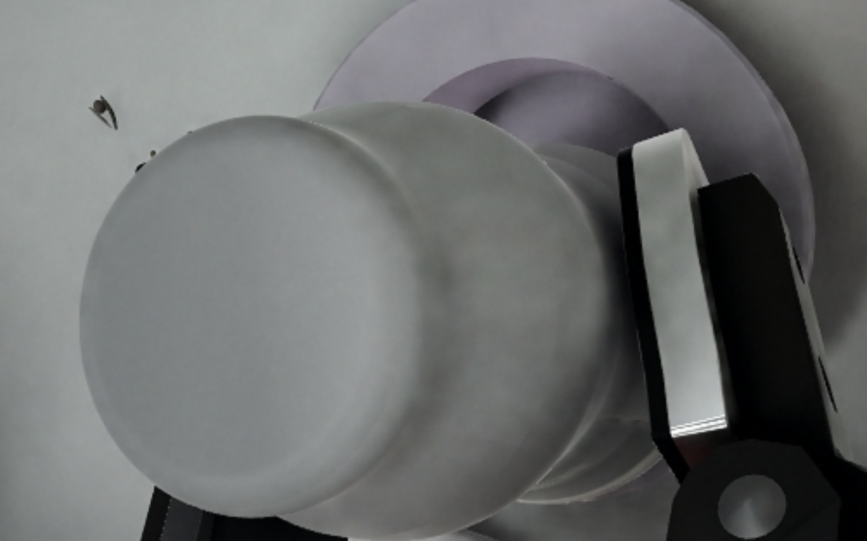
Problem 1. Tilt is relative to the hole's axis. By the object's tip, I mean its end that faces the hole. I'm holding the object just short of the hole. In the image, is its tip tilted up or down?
Down
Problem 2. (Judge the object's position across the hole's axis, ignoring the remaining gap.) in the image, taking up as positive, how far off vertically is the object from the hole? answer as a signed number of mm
-11.2 mm
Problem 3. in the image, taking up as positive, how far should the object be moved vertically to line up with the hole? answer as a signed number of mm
+11.2 mm
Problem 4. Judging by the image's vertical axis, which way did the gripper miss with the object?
Down
